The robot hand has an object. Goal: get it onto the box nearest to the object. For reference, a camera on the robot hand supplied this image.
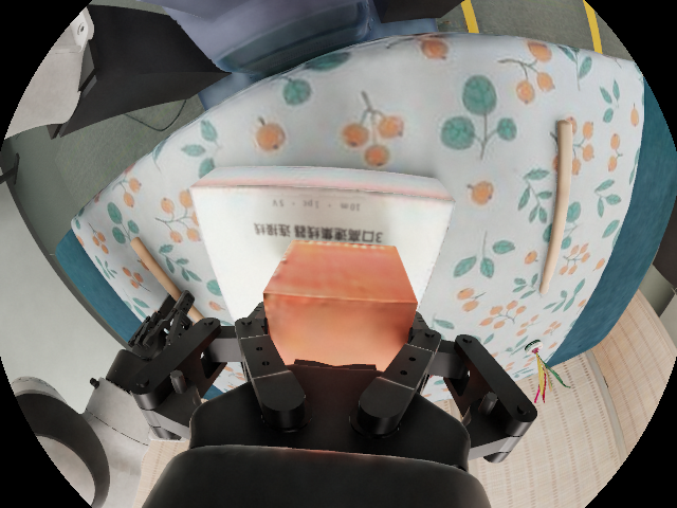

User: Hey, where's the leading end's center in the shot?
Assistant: [341, 283]
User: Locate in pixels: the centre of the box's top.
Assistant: [315, 278]
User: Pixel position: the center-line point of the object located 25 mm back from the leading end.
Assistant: [340, 303]
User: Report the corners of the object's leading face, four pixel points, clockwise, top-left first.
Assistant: [291, 238], [396, 245], [383, 320], [295, 314]
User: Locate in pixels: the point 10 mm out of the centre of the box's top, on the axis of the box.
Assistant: [314, 286]
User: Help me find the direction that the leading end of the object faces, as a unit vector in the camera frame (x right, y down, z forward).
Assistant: [0.05, -0.43, 0.90]
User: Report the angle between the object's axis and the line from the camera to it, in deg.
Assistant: 32°
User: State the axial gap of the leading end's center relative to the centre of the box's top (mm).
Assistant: 21.4 mm
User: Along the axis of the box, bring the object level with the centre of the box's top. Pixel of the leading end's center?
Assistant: [342, 265]
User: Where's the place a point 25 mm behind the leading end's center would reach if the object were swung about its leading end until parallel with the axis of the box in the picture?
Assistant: [339, 309]
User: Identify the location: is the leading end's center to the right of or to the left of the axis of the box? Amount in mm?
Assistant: Right, 21.2 mm
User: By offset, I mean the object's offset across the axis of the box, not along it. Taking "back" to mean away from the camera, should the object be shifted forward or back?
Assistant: back
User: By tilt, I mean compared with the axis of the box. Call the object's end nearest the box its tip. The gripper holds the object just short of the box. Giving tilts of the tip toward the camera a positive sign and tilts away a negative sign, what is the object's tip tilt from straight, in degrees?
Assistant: -12°
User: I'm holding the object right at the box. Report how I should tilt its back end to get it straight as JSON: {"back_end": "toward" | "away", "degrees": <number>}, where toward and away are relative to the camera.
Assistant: {"back_end": "away", "degrees": 12}
